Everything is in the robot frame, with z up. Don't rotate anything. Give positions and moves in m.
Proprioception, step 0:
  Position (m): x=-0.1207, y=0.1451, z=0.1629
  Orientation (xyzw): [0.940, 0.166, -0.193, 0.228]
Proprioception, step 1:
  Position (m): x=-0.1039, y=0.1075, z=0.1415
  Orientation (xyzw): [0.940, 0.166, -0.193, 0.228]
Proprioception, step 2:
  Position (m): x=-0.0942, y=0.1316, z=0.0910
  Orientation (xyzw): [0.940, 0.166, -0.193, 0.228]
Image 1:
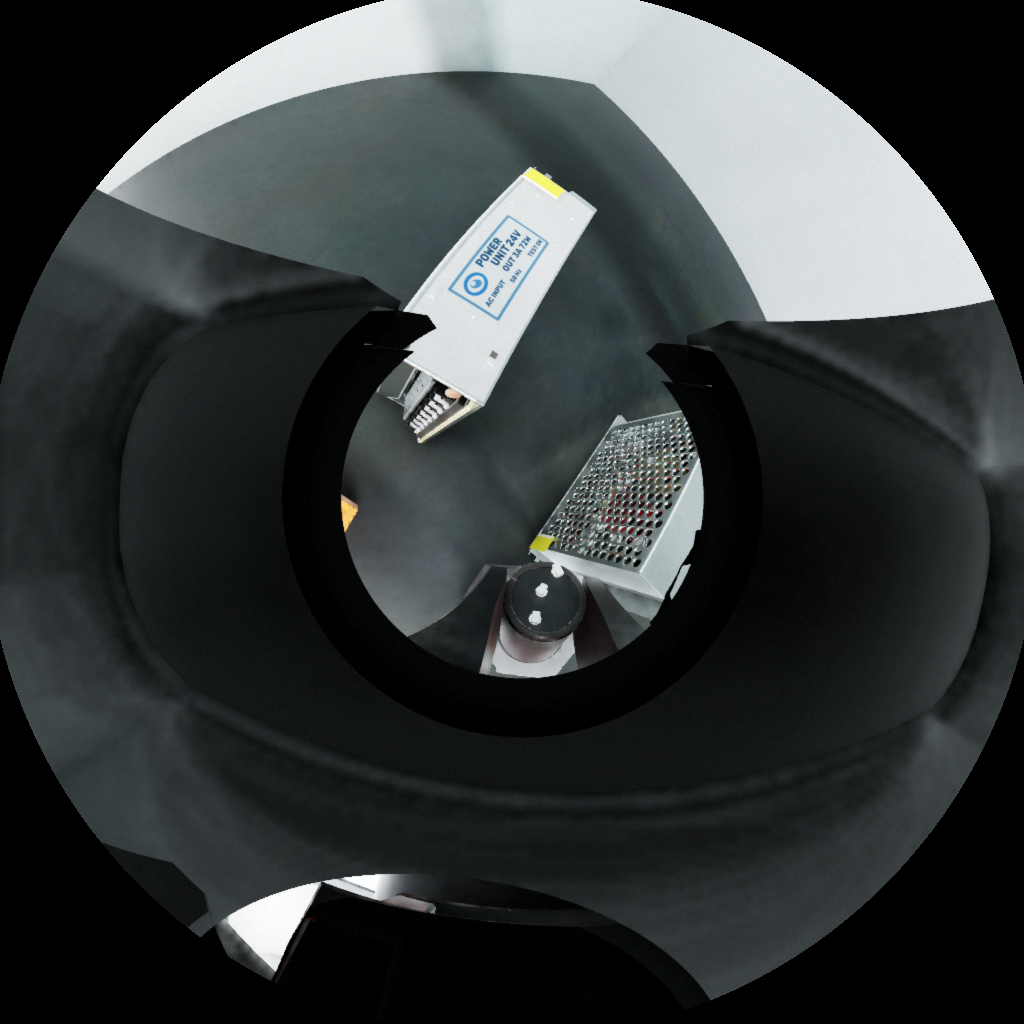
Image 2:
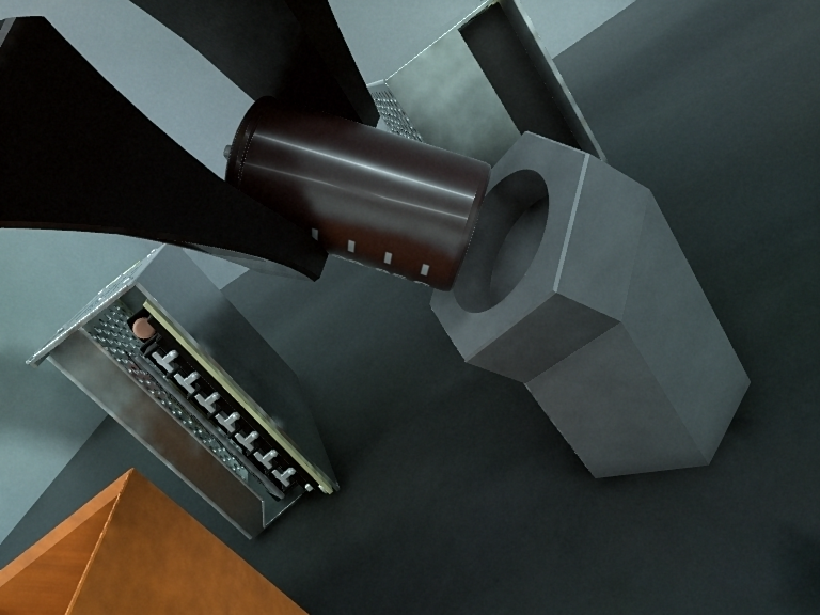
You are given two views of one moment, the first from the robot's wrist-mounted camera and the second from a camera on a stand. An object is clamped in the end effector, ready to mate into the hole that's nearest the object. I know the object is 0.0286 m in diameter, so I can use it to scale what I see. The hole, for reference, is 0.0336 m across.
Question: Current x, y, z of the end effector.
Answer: x=-0.0942, y=0.1316, z=0.0910
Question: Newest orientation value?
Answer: [0.940, 0.166, -0.193, 0.228]
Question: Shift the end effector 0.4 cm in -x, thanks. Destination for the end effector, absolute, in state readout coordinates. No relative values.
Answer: x=-0.0982, y=0.1316, z=0.0910
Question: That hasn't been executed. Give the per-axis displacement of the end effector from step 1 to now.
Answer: x=0.0097, y=0.0241, z=-0.0505
